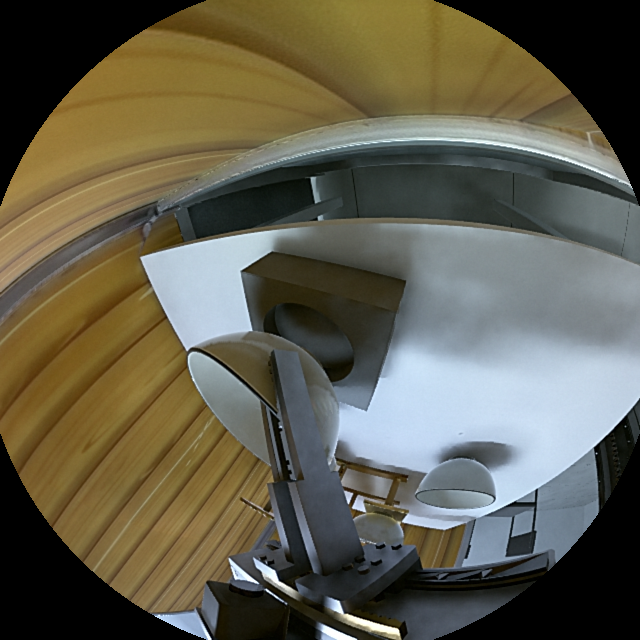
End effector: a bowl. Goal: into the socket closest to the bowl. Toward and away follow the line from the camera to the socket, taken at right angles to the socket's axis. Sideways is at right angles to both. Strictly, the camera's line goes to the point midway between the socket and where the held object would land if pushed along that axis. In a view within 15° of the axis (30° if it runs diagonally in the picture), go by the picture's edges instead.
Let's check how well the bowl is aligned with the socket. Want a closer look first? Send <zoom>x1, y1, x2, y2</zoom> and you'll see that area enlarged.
<zoom>230, 240, 480, 490</zoom>
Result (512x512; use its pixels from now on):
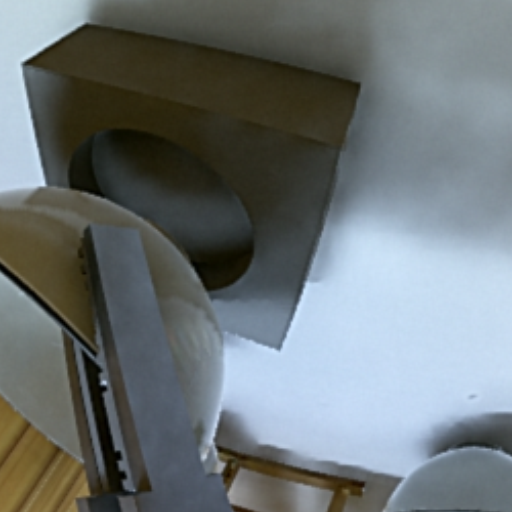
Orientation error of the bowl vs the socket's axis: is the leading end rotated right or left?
Right
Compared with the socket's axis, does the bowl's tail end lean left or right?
Left
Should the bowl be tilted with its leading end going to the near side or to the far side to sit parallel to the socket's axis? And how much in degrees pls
Near side, 0.9 degrees
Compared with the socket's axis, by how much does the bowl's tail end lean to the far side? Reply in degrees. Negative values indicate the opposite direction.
-0.9
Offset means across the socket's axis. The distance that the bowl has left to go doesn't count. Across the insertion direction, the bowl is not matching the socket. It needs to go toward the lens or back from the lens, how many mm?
Toward the lens, 6.9 mm.
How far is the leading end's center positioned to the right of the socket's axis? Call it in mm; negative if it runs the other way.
7.5
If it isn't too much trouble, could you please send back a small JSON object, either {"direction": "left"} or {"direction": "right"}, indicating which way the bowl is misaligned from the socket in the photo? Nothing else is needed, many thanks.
{"direction": "right"}
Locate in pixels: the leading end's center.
(149, 260)
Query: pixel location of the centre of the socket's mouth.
(154, 219)
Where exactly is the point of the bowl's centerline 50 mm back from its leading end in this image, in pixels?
(58, 351)
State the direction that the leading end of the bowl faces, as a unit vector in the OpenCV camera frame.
[0.54, -0.47, 0.70]
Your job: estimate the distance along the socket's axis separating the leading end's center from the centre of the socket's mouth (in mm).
11.5 mm
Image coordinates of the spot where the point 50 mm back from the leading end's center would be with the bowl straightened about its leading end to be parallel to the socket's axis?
(75, 366)
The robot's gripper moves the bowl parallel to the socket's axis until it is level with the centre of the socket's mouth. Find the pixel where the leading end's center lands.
(164, 239)
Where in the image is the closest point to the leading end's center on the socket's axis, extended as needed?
(139, 239)
